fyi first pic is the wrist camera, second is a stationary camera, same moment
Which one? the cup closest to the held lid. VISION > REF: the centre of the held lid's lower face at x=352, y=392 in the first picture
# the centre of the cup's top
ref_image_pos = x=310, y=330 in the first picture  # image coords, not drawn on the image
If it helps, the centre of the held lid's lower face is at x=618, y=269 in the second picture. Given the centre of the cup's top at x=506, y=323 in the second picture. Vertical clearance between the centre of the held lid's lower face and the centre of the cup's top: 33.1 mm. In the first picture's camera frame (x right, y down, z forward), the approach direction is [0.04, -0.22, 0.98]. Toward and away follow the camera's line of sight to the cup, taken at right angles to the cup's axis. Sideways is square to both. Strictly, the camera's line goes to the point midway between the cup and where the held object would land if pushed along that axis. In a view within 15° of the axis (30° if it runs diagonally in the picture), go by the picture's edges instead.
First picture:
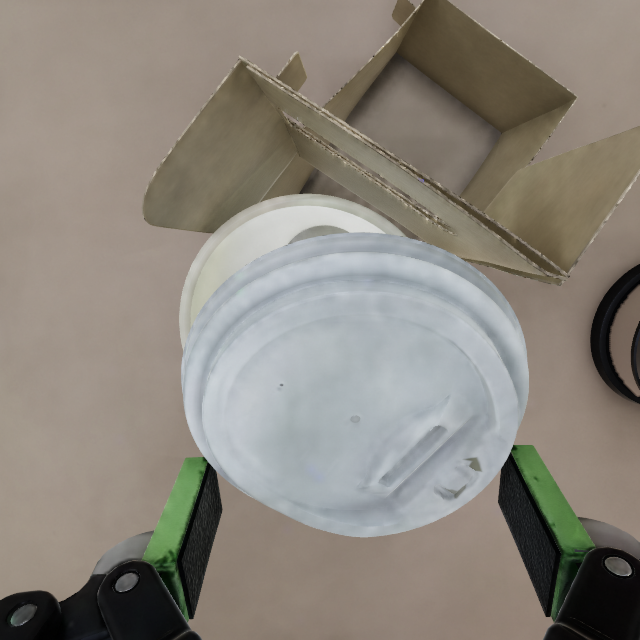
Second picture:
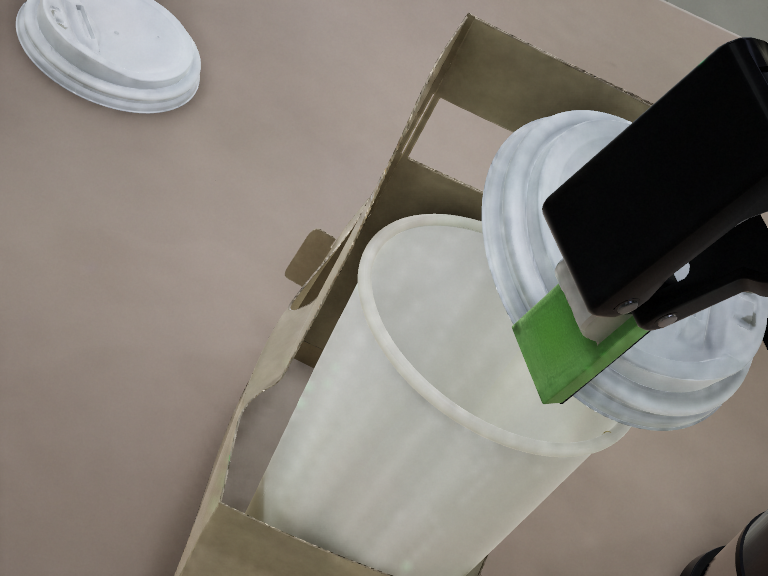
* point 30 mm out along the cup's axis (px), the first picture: x=304, y=356
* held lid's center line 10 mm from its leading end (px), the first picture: x=354, y=418
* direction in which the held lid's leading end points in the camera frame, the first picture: [0.00, -0.52, 0.85]
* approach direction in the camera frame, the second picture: [-0.43, 0.67, 0.60]
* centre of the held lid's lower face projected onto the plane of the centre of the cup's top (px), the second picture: x=557, y=348
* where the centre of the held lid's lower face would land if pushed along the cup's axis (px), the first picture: x=350, y=357

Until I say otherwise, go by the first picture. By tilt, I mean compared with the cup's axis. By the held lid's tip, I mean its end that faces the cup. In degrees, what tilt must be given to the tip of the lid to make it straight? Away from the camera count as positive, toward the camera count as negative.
+19°

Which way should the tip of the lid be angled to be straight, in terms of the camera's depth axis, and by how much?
Away from the camera, 19°

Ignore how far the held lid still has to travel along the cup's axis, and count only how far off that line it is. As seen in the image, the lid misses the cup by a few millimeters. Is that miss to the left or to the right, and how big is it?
To the right, 14.0 mm

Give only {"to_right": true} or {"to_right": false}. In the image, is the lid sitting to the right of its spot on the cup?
{"to_right": true}

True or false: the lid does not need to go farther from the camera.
True

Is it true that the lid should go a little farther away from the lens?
No

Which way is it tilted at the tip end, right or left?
left

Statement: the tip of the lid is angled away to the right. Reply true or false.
false
